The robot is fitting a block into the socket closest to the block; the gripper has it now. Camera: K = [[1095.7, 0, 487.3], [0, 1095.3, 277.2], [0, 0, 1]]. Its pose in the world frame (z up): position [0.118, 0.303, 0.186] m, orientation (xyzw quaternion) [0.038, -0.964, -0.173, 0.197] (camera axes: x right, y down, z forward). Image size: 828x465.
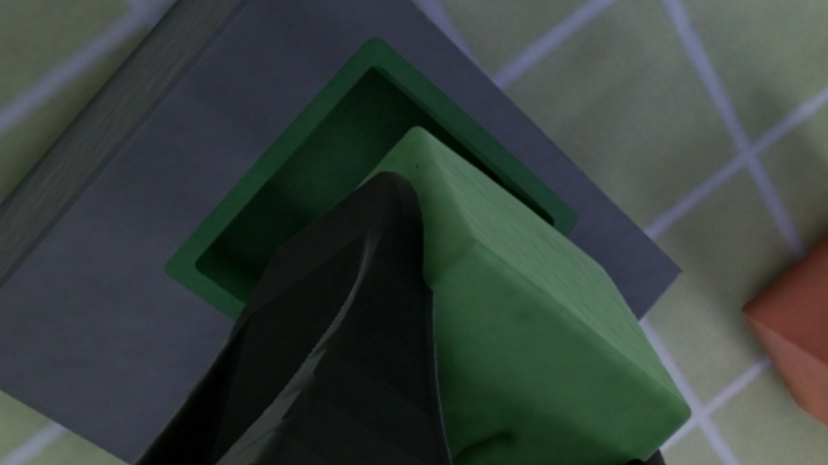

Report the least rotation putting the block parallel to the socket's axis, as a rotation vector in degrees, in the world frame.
[5, -8, 0]
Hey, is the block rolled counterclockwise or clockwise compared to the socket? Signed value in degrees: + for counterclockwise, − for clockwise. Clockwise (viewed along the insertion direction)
3
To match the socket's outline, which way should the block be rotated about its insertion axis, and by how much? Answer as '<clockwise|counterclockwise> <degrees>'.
clockwise 3
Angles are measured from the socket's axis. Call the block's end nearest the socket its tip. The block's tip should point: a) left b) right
a
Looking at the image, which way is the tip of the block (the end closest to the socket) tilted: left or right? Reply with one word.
right
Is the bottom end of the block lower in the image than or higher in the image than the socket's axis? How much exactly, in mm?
0 mm
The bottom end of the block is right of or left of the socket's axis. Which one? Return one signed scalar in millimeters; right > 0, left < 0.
0
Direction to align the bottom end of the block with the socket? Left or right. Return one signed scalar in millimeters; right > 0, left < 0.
0
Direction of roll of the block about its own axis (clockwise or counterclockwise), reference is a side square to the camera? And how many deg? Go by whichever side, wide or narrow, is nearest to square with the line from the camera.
counterclockwise, 28 degrees
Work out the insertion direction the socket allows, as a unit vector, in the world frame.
[0.00, 0.00, -1.00]
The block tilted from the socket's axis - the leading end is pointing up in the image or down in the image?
up
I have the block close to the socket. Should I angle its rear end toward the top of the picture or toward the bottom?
Top
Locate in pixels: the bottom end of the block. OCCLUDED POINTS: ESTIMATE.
(430, 293)
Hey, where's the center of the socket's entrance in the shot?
(385, 242)
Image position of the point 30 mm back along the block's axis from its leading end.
(479, 416)
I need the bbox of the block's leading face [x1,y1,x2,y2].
[238, 114, 608, 448]
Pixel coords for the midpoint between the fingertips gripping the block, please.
(463, 298)
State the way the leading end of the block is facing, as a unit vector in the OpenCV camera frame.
[-0.22, -0.43, 0.87]
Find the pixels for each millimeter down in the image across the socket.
6.3
